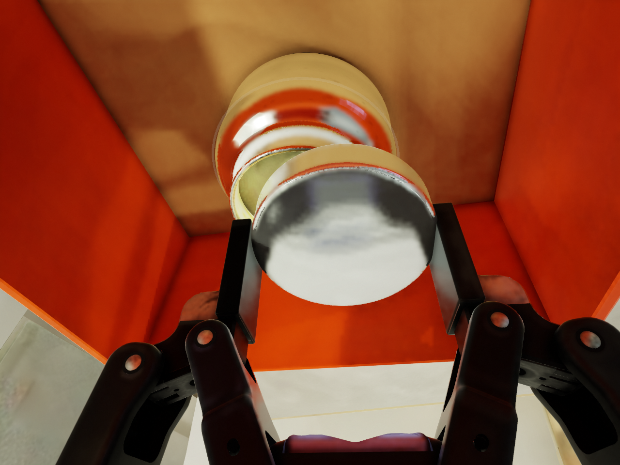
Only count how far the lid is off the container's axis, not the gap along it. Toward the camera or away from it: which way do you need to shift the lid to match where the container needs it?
Away
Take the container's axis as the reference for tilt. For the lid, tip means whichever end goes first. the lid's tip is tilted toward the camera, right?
no
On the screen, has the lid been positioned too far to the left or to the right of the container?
It has been positioned too far to the right.
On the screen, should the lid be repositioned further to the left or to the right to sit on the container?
It should be repositioned further to the left.
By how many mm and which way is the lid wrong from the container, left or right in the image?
15.7 mm right
